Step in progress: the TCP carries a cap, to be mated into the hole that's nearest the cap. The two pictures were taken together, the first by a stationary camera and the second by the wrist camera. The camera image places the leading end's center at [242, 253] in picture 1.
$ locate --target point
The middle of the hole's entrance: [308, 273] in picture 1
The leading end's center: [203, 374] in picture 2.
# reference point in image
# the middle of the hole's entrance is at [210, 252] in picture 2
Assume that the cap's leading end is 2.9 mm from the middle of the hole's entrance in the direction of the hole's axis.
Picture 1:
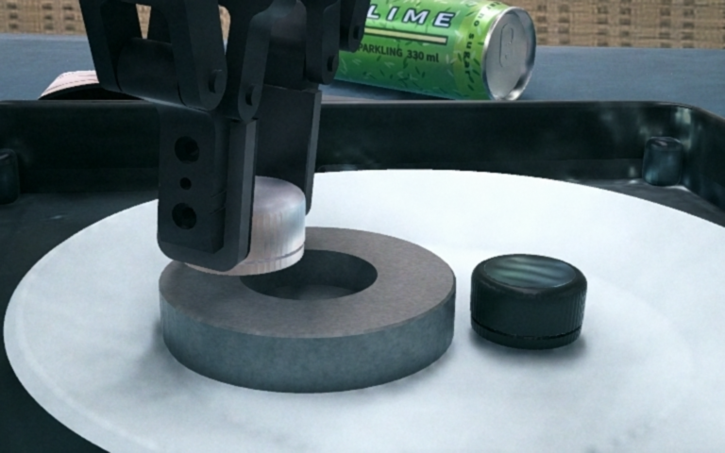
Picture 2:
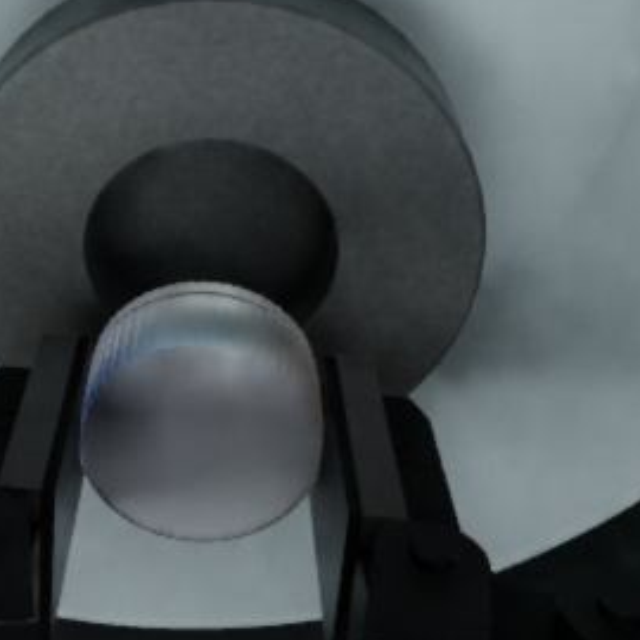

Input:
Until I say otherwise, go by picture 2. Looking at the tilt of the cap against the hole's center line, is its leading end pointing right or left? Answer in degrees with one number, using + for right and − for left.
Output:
0
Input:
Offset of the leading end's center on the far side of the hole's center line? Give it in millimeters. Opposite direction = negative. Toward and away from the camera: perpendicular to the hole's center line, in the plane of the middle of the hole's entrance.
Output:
18.8
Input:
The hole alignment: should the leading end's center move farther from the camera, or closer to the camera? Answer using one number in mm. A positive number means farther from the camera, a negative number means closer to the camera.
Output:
-18.8
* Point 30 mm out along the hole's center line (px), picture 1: [308, 160]
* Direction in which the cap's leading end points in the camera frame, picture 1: [-0.01, 0.95, 0.32]
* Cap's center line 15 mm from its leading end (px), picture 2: [200, 444]
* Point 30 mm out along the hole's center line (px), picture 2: [205, 386]
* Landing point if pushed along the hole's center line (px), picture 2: [203, 362]
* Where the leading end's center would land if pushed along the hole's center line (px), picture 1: [242, 263]
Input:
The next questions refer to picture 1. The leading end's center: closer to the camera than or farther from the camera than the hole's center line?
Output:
Farther
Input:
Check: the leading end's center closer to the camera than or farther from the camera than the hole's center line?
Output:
Farther
